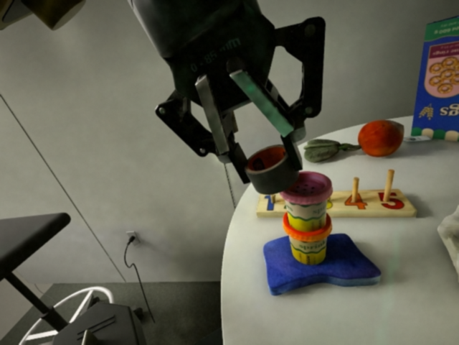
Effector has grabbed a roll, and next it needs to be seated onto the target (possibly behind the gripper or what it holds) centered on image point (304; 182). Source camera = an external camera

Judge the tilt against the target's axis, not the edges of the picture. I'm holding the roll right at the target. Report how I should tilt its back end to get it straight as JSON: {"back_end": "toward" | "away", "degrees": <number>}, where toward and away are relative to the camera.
{"back_end": "away", "degrees": 6}
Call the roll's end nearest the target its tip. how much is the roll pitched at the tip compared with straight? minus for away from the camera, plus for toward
-6°
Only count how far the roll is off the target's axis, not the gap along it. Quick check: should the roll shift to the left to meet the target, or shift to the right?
It should shift to the right.
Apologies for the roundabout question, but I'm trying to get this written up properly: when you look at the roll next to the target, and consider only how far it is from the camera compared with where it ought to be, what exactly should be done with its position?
Move it farther from the camera
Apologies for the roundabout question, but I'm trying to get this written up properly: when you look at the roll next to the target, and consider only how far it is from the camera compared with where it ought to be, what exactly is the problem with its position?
It's too close to the camera
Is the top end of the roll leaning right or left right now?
Left
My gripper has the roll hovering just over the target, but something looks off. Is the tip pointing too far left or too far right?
Too far right.
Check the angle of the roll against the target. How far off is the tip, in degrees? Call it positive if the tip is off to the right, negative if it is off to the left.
+15°
